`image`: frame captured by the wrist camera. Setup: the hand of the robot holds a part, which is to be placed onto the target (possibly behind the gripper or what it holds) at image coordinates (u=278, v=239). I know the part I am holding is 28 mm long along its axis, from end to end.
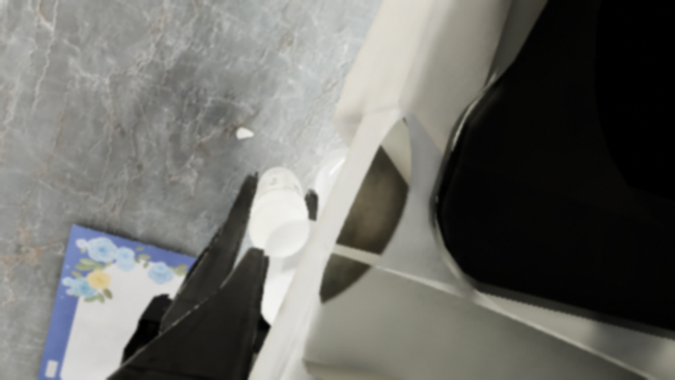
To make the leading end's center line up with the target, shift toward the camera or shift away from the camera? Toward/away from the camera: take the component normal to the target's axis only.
Away
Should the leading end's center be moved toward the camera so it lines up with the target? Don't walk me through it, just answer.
No
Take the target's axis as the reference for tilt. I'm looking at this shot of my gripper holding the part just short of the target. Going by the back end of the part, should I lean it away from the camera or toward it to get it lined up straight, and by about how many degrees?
Toward the camera, 4°
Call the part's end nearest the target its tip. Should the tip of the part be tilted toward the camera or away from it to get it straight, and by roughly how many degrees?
Away from the camera, 4°
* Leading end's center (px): (300, 250)
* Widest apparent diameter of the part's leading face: 72 px
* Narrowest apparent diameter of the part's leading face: 61 px
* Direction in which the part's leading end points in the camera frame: [-0.09, -0.42, 0.90]
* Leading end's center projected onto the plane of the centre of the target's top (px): (300, 234)
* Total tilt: 4 deg
